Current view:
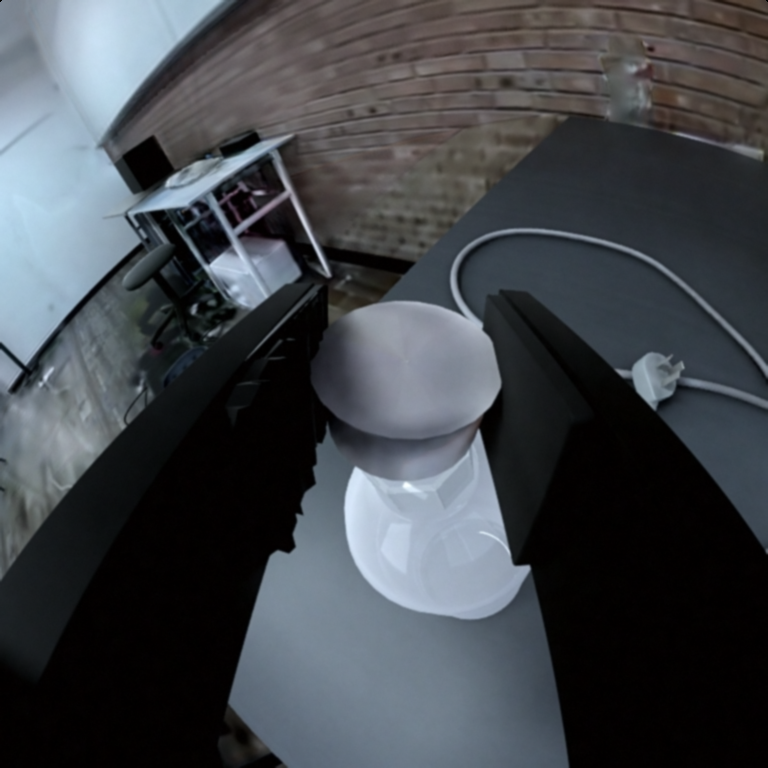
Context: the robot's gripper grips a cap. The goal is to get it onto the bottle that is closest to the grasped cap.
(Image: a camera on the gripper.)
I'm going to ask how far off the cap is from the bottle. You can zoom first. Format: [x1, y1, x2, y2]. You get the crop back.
[290, 340, 510, 560]
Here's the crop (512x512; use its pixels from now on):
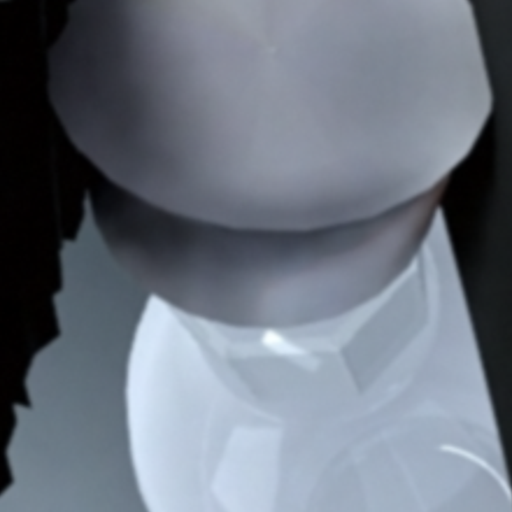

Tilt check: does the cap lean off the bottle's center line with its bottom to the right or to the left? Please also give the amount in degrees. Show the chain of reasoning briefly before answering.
Bottom at [263, 173]
10 mm back along its center line: [267, 98]
If it were straight, that would be at [233, 108]
The difference has a component of 35.1 px to the right
At about 12.29 px/mm, that's 35.1 / 12.29 = 2.9 mm
Its top leans asin(2.9 / 10) = 17° that way, so its bottom points to the left
Answer: 17° left

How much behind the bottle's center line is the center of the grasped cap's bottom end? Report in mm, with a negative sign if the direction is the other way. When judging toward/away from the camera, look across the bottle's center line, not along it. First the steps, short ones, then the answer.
Bottom at [263, 173], bottle at [282, 231]
Gap along the axis ≈ 5.7 mm
Pushed straight on, it lands at [277, 204]
Its miss has a component of 26.7 px away from the viewer
Scale that way ≈ 8.93 px/mm
Offset = 26.7 / 8.93 = 3.0 mm
Answer: +3.0
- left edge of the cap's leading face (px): [93, 218]
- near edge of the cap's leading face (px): [330, 320]
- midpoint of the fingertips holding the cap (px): [267, 20]
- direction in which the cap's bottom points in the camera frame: [0.00, 0.67, 0.74]
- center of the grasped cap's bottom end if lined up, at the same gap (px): [268, 201]
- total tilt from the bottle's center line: 17°
